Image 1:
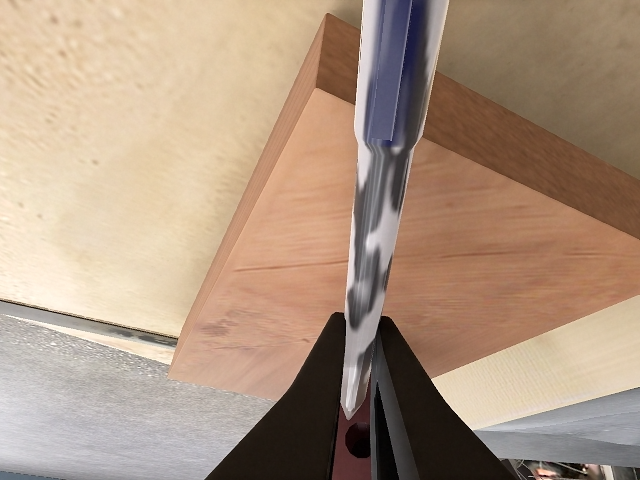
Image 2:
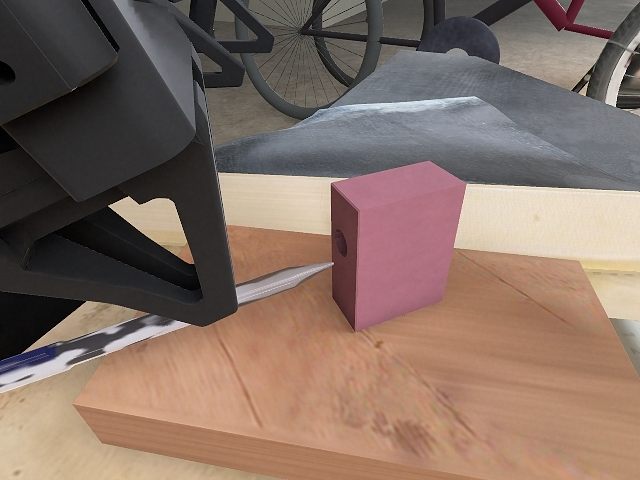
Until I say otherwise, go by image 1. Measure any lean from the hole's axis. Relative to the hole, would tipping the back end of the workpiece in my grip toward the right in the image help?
No
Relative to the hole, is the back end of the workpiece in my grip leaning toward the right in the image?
Yes
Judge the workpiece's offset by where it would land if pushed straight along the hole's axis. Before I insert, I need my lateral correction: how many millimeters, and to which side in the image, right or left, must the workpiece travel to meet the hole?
3.5 mm, right
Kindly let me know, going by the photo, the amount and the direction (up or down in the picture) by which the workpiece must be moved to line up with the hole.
Down, 5.3 mm
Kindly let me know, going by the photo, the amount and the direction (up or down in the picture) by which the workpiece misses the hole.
Up, 5.3 mm
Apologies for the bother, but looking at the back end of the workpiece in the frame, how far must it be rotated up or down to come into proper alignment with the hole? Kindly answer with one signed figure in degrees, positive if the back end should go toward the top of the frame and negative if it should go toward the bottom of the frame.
-10.6°
